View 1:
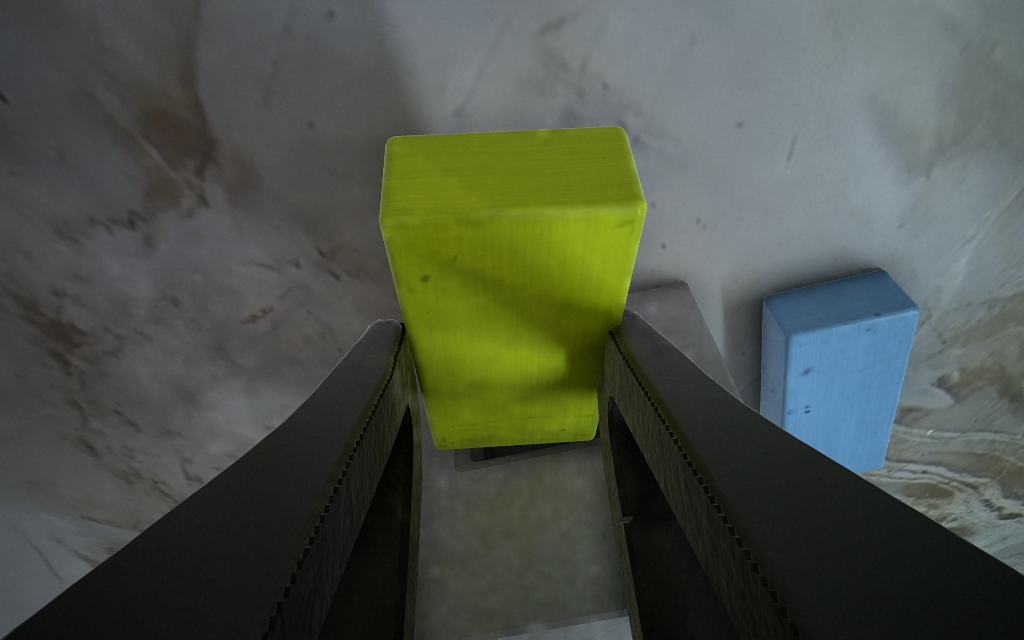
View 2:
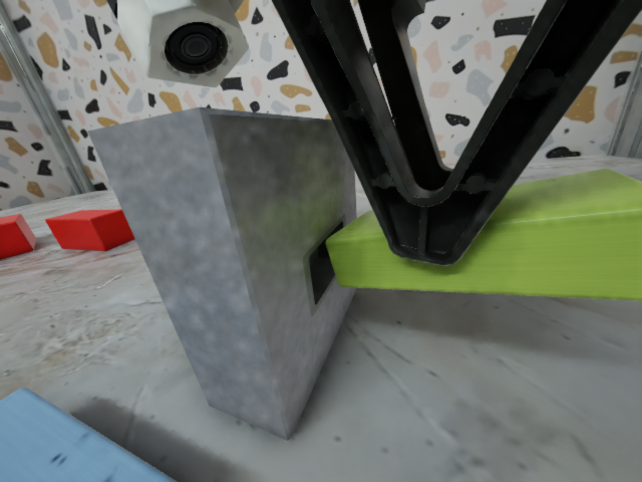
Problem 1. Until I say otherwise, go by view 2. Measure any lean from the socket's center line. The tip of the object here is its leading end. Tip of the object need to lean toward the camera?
Yes

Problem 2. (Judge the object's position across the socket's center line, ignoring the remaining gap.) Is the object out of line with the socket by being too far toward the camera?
No

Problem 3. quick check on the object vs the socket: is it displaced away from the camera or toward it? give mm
away from the camera, 3 mm

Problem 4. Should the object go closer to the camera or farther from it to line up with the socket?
Closer

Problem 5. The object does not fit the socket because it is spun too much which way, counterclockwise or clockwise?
clockwise

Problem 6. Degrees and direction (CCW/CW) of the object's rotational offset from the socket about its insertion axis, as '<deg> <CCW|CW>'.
2 CW

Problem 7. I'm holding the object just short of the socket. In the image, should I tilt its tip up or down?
Up

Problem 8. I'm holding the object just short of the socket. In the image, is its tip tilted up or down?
Down

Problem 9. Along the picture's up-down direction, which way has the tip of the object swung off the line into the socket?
Downward

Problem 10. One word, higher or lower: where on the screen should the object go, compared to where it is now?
lower

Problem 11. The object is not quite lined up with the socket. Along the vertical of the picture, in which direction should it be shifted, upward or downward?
Downward

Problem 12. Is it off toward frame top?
Yes
